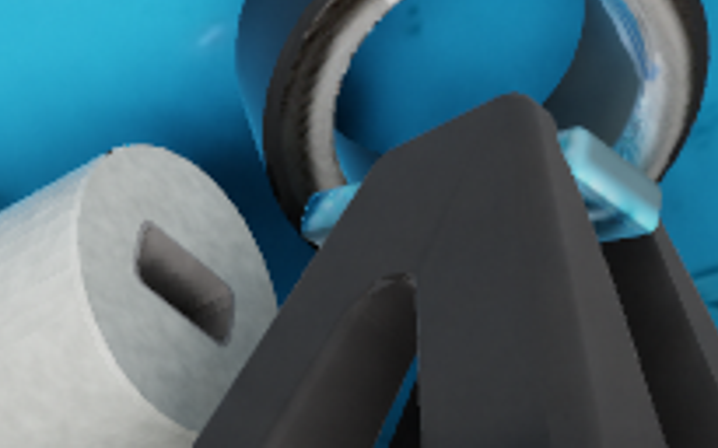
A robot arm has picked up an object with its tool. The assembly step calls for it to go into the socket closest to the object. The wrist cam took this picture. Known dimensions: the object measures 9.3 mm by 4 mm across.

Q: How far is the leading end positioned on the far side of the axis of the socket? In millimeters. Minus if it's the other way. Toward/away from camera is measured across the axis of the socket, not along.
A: -0.4

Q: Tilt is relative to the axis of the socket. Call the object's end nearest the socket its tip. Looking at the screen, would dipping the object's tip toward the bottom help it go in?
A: Yes

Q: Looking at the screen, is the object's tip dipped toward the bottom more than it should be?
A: No

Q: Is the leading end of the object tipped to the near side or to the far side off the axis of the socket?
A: far side

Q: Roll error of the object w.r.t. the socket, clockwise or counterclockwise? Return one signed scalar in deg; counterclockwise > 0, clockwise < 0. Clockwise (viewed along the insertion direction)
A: 3.2
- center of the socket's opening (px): [185, 283]
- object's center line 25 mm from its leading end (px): [576, 189]
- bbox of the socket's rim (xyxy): [134, 219, 232, 348]
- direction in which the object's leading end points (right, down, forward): [-0.66, 0.30, 0.68]
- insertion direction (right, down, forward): [-0.81, 0.48, 0.35]
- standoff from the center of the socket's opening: 15.5 mm
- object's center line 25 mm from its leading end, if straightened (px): [610, 107]
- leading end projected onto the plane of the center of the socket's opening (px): [195, 312]
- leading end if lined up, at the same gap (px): [331, 210]
